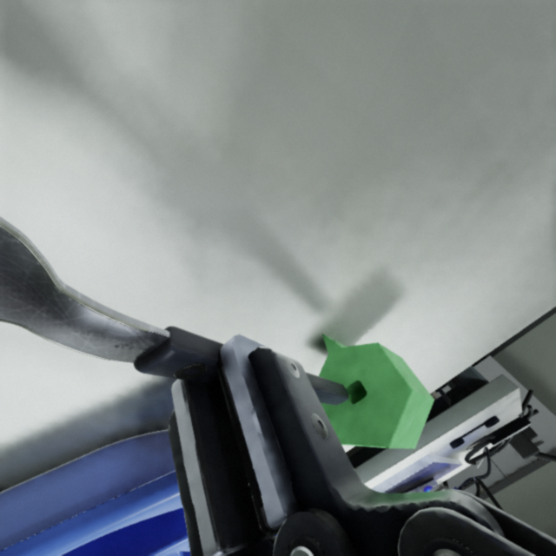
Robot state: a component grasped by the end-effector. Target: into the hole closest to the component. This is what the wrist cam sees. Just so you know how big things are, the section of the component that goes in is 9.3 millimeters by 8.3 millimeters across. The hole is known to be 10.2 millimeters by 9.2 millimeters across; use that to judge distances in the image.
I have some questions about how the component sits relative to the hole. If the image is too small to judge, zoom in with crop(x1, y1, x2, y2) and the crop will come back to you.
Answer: crop(290, 360, 390, 460)
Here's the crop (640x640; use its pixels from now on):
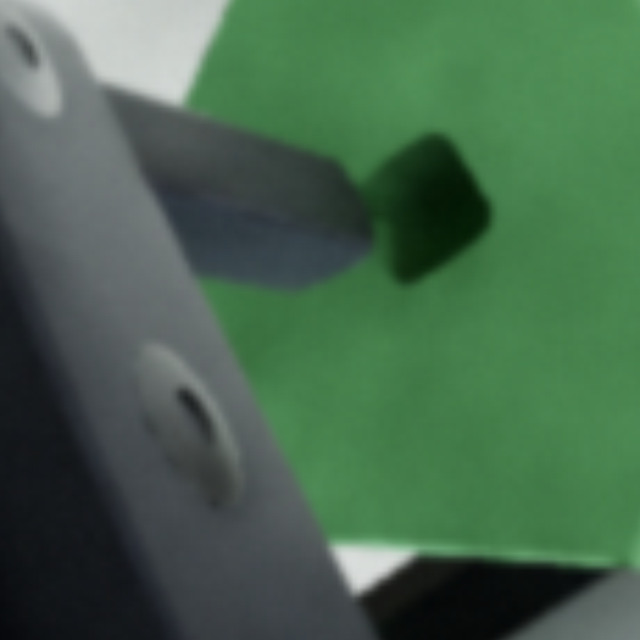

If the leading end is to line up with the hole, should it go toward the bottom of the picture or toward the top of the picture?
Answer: Up

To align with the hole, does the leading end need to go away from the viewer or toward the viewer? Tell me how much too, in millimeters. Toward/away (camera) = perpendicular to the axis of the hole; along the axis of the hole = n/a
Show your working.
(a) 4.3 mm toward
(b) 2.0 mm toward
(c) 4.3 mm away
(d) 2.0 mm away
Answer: Leading end at (321, 227), hole at (420, 207)
Gap along the axis ≈ 7.3 mm
Pushed straight in, it lands at (364, 239)
Its miss has a component of 50.0 px away from the viewer
Scale that way ≈ 11.66 px/mm
Offset = 50.0 / 11.66 = 4.3 mm
Answer: a

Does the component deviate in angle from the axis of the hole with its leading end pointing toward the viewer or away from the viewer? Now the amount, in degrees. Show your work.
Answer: Leading end at (321, 227)
20 mm back along its center line: (219, 200)
If it were straight, that would be at (188, 192)
The difference has a component of 31.4 px toward the viewer
At about 12.31 px/mm, that's 31.4 / 12.31 = 2.6 mm
Its tail end leans asin(2.6 / 20) = 7° that way, so its leading end points away from the viewer
Answer: 7° away

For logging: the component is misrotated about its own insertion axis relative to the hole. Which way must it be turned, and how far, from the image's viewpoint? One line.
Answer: counterclockwise 6 degrees

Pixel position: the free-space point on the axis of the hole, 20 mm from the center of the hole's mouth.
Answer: (300, 170)

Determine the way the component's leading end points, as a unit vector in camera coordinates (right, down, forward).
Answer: [0.52, 0.40, 0.75]

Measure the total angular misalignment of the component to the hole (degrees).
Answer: 7
